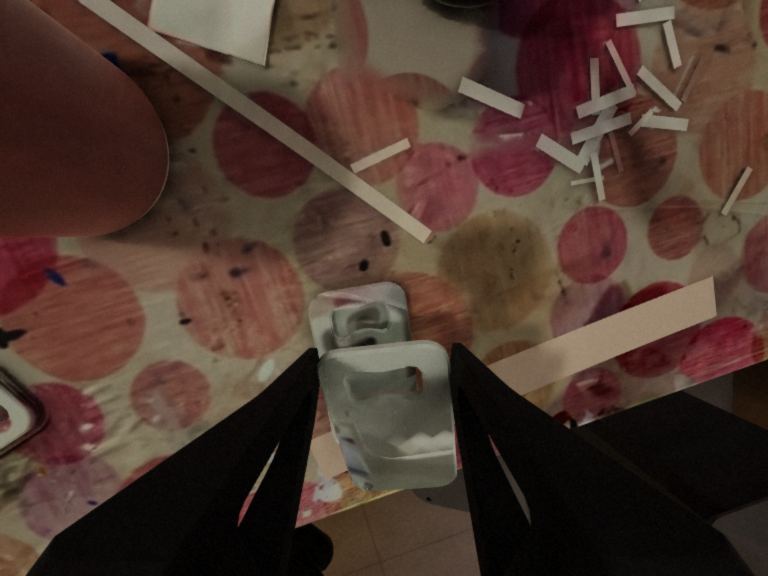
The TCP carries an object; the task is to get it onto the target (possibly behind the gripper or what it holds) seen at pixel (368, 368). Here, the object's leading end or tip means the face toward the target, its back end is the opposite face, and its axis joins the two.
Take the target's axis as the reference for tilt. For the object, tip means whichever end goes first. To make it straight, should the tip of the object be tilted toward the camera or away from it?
The tip should be tilted 16° away from the camera.
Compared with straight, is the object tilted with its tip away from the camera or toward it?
It's tilted with its tip toward the camera.
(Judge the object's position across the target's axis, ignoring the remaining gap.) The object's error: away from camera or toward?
Away from the camera.
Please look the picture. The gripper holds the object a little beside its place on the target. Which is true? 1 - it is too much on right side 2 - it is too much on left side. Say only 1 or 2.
1
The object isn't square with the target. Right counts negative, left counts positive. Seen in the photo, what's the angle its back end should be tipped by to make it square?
-13°
